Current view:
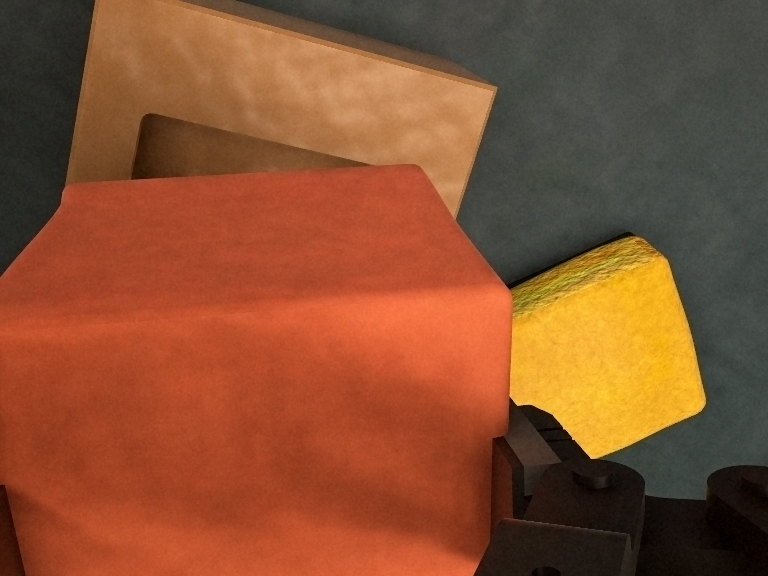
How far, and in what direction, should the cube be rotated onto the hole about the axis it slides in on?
17 degrees clockwise

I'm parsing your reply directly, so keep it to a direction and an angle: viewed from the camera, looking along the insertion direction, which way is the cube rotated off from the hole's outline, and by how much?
counterclockwise 17°

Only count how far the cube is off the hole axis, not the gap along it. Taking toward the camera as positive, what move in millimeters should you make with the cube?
-9.5 mm

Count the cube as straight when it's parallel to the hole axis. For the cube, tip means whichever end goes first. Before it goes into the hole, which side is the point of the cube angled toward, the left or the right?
It's angled toward the right.

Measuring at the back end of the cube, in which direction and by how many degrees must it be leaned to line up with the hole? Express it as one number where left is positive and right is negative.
-3°
